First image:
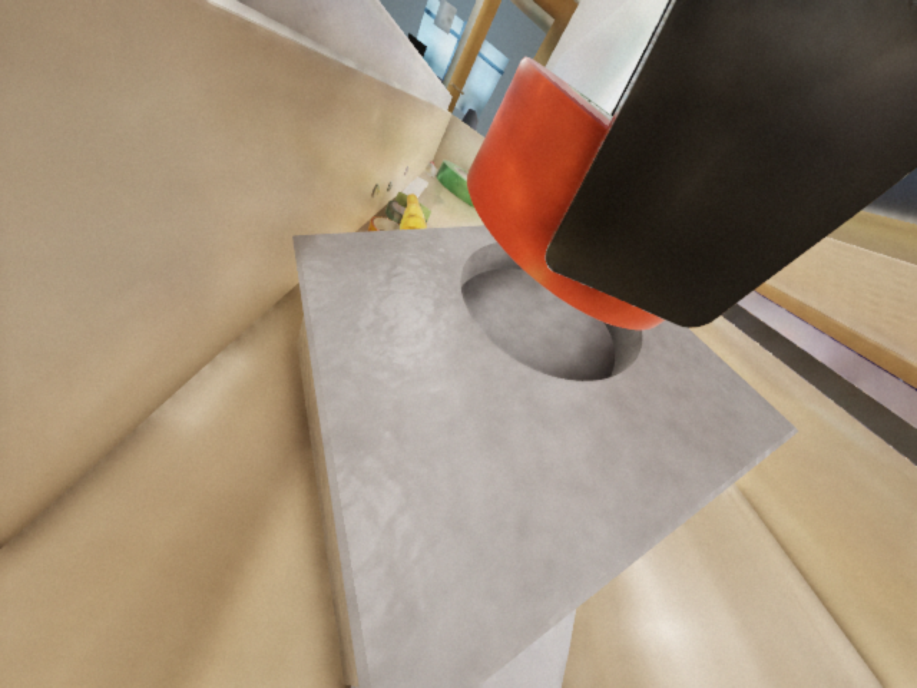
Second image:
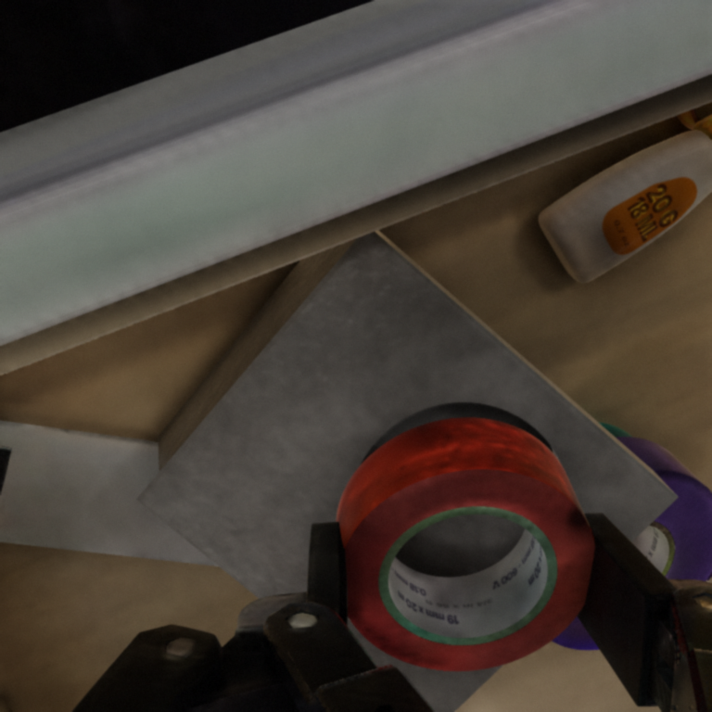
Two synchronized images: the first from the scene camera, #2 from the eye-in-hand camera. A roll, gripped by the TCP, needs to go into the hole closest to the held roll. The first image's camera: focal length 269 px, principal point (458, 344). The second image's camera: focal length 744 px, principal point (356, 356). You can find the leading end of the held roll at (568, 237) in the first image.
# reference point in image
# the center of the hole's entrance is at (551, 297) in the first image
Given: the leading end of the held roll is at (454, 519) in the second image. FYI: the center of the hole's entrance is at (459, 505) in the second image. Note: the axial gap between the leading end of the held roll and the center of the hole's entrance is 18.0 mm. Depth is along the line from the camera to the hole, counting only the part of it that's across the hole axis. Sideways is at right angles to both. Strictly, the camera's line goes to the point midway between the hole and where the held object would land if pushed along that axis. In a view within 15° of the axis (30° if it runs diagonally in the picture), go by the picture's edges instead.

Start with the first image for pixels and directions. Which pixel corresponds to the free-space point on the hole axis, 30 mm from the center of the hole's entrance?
(622, 185)

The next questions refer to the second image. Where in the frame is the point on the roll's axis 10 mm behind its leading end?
(462, 548)

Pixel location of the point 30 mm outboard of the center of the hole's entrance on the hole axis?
(469, 562)

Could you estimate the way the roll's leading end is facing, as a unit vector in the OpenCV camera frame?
[-0.04, -0.40, 0.91]

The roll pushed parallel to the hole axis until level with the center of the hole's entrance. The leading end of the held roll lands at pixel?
(449, 489)

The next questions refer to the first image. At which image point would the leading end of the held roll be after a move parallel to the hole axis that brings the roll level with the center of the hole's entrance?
(535, 295)

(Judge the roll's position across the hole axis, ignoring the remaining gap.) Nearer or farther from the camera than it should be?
nearer

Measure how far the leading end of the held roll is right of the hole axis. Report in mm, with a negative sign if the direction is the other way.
-4.1

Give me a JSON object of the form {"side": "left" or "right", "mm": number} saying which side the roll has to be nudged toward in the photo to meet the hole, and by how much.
{"side": "right", "mm": 4.1}

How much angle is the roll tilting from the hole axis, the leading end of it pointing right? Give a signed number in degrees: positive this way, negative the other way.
-12

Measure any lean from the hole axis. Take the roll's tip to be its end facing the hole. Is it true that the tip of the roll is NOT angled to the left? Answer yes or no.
no

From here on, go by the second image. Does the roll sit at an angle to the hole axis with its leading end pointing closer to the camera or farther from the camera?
Closer

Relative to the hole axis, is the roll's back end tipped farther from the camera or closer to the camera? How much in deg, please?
13° farther
